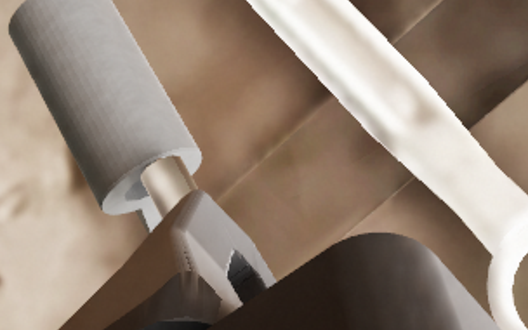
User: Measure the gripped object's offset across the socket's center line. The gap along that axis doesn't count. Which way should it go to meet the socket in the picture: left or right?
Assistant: Left
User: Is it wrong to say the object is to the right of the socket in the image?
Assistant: No
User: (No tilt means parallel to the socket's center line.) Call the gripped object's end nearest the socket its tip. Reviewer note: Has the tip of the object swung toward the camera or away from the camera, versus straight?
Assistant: The tip has swung 4° away from the camera.
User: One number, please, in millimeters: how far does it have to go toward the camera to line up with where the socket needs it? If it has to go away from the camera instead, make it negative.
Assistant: -12.6 mm
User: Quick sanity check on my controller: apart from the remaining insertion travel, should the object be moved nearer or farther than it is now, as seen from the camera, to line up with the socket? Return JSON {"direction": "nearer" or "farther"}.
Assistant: {"direction": "farther"}
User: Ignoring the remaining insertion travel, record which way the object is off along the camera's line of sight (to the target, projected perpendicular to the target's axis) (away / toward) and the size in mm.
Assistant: Toward, 12.6 mm
